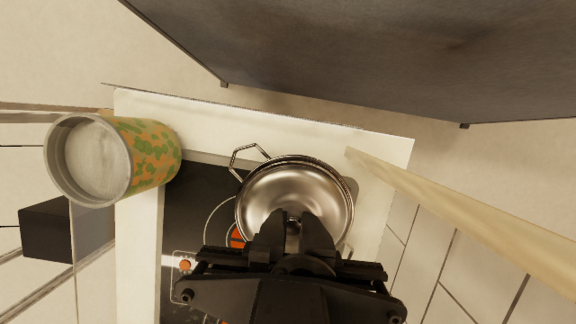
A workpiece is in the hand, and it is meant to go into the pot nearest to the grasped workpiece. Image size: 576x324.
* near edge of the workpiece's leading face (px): (292, 160)
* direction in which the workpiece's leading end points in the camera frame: [0.04, -0.26, 0.96]
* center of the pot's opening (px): (293, 214)
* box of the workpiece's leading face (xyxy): [237, 160, 350, 262]

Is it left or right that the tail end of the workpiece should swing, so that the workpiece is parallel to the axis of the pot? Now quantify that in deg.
1.2° right
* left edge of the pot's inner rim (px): (237, 214)
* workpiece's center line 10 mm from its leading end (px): (292, 222)

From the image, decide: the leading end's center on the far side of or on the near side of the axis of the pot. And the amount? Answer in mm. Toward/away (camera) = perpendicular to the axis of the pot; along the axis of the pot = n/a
2 mm to the near side

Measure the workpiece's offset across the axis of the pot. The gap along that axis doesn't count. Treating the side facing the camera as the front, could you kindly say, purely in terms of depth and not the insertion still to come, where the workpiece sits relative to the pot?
In front of it
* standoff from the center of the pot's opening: 5 mm
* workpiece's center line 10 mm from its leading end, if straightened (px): (293, 221)
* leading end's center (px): (293, 215)
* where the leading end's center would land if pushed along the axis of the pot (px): (293, 212)

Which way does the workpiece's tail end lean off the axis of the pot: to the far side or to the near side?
far side

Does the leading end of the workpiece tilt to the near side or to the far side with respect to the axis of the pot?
near side
